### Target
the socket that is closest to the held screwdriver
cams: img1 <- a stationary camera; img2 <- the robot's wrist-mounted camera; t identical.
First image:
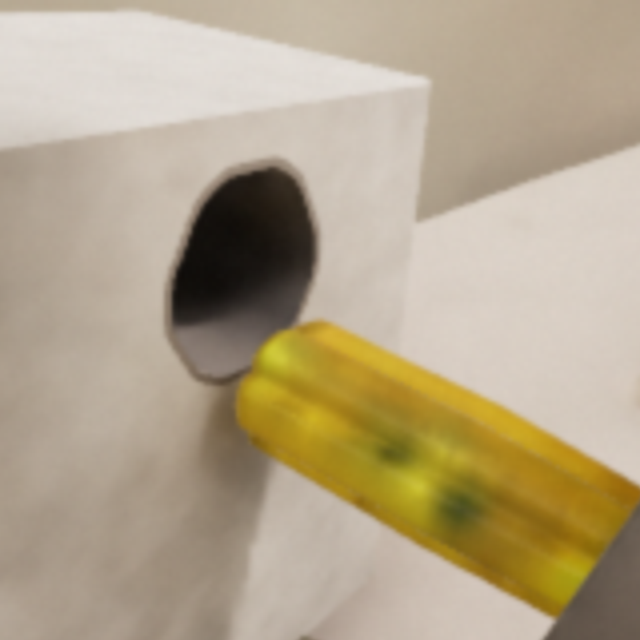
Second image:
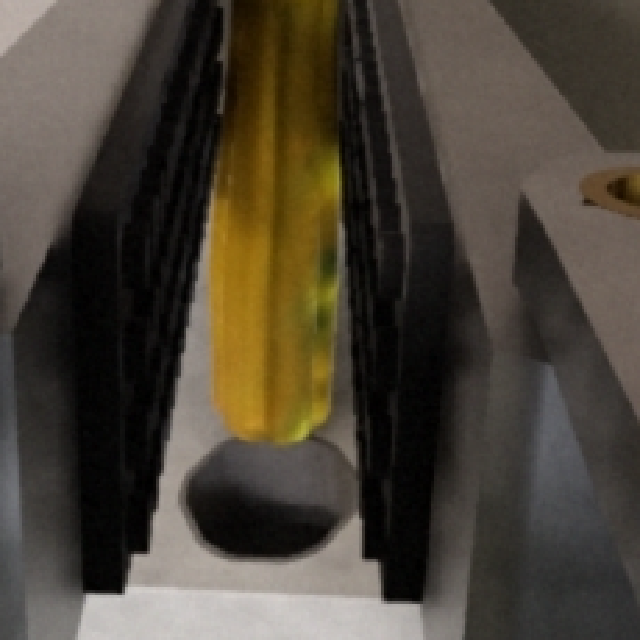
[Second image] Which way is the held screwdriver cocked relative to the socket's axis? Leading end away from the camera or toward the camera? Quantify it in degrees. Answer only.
Toward, 2.4°
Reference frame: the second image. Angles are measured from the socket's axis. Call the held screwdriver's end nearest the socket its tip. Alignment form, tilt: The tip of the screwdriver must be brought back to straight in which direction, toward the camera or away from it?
The tip must be brought back 2.4° away from the camera.
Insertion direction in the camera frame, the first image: [-0.88, -0.33, 0.35]
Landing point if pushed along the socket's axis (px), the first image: (253, 369)
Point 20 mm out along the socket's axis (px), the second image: (250, 352)
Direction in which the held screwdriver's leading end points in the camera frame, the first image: [-0.81, -0.43, 0.40]
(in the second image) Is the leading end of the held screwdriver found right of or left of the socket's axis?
Right
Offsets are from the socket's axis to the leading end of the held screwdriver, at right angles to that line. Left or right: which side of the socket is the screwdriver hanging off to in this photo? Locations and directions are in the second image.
right
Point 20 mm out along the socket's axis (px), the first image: (465, 353)
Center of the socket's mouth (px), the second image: (270, 491)
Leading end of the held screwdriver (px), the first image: (276, 378)
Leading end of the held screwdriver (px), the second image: (271, 417)
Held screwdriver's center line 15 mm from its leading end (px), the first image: (414, 456)
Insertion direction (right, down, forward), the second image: [0.07, 0.73, 0.68]
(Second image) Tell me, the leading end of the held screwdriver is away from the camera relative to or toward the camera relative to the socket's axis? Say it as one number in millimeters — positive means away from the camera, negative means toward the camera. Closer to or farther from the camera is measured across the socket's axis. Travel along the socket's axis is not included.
8.6
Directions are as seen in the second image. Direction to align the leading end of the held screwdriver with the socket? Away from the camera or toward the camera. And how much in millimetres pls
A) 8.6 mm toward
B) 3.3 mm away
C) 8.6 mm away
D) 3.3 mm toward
A
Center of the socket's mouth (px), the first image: (249, 278)
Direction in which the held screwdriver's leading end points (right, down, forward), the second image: [-0.05, 0.77, 0.64]
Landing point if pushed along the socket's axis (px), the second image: (273, 433)
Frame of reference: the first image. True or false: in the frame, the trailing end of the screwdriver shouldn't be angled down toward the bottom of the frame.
True
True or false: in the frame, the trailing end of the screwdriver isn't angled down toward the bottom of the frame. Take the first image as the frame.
False
